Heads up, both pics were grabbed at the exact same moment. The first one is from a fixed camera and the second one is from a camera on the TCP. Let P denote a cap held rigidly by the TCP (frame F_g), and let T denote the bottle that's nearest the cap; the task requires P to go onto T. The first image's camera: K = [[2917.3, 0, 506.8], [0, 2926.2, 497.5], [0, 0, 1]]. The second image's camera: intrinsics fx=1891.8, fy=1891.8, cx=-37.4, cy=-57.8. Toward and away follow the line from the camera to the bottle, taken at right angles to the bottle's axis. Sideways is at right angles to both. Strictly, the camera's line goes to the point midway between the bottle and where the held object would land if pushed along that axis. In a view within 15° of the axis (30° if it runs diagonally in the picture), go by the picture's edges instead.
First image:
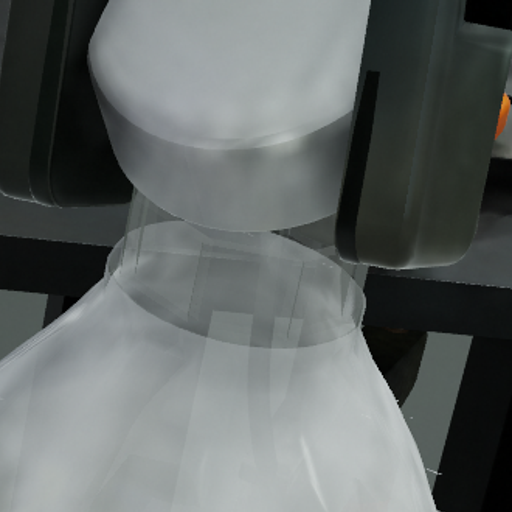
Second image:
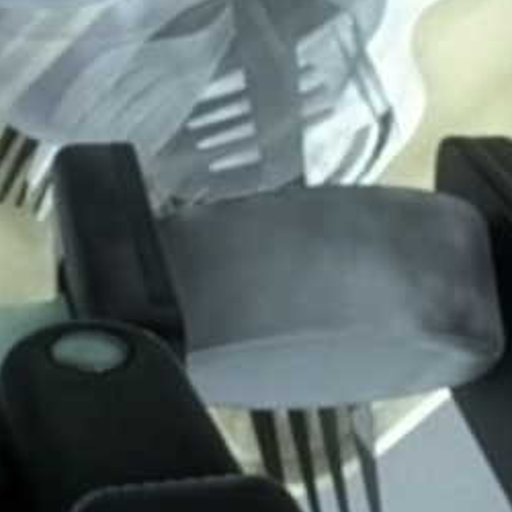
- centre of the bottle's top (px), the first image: [255, 199]
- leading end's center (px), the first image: [269, 112]
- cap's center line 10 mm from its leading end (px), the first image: [251, 38]
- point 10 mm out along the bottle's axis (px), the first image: [275, 103]
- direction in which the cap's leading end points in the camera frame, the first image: [0.09, 0.55, 0.83]
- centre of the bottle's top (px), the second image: [272, 161]
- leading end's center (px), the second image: [303, 232]
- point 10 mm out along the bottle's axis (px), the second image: [312, 239]
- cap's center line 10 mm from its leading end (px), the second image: [317, 352]
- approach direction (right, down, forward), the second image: [-0.20, -0.56, 0.80]
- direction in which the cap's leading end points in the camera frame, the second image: [-0.03, -0.91, 0.42]
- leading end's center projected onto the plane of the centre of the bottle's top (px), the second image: [268, 162]
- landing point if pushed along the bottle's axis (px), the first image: [251, 198]
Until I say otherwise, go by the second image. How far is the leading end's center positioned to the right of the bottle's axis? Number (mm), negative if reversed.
-0.4
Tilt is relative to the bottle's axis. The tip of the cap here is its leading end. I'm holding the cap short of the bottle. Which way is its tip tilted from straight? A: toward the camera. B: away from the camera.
A
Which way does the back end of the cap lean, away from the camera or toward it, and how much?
Away from the camera, 25 degrees.
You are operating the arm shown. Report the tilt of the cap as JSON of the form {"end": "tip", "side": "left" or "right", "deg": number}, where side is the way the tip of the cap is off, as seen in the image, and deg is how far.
{"end": "tip", "side": "right", "deg": 20}
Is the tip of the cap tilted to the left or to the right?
The tip is tilted to the right.
